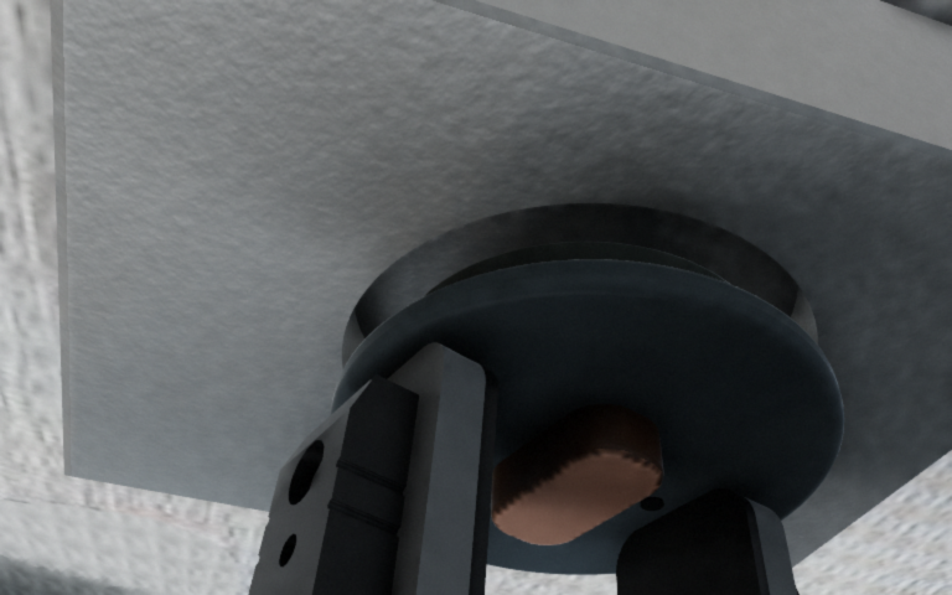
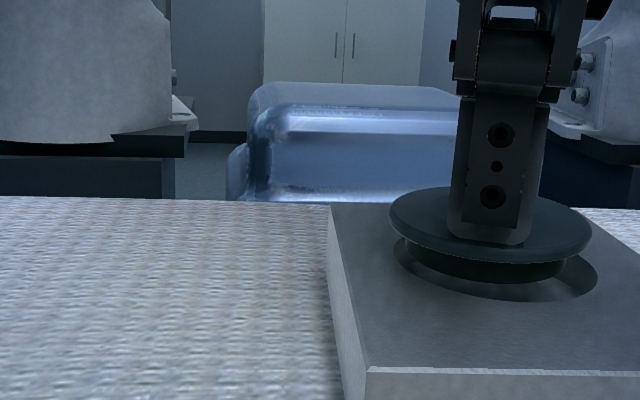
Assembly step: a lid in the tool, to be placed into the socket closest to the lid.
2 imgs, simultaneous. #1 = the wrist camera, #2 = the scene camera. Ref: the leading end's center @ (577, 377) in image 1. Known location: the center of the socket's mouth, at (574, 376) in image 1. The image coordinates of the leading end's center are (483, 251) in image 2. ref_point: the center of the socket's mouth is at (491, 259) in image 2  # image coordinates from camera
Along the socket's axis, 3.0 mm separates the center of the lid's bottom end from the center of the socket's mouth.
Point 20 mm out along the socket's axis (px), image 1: (581, 509)
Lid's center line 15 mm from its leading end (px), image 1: (581, 476)
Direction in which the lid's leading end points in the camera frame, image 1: [0.04, -0.73, 0.69]
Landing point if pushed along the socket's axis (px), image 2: (482, 260)
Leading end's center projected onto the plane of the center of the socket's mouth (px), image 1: (576, 358)
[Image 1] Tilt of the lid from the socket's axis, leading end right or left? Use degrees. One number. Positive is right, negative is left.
1
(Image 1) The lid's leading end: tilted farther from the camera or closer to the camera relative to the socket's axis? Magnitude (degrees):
Farther, 2°
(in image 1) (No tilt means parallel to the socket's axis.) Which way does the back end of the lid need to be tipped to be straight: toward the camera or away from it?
The back end needs to be tipped away from the camera.
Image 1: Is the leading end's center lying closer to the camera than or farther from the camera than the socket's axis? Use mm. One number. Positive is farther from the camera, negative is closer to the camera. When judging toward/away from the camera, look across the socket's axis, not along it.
-3.9
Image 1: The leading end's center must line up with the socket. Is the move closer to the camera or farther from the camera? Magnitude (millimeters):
Farther, 3.9 mm
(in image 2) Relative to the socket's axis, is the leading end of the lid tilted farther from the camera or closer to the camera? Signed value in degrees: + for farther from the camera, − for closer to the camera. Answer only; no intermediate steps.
1
